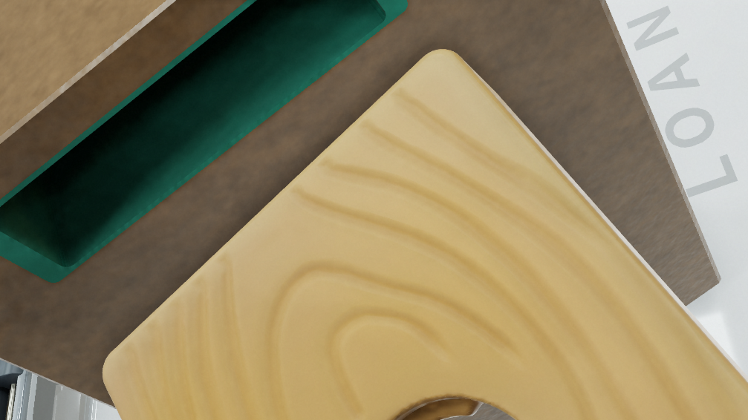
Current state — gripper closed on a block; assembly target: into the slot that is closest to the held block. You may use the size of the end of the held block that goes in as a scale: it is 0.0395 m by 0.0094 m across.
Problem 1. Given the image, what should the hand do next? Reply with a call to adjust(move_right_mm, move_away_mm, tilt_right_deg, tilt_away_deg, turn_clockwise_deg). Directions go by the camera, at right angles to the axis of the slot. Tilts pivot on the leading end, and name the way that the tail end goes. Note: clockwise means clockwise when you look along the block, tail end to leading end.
adjust(-3.9, -1.4, -7, -13, 7)
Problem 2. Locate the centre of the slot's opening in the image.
x=189, y=117
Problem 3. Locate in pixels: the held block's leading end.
x=286, y=222
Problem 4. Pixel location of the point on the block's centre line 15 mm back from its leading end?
x=382, y=366
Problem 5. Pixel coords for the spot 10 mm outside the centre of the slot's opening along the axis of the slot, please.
x=219, y=185
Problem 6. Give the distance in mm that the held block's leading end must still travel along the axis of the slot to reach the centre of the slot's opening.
16 mm
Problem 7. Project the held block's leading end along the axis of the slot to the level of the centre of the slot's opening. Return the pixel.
x=232, y=111
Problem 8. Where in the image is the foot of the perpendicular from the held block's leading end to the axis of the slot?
x=239, y=231
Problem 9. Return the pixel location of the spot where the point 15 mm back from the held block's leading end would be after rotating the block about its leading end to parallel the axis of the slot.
x=354, y=359
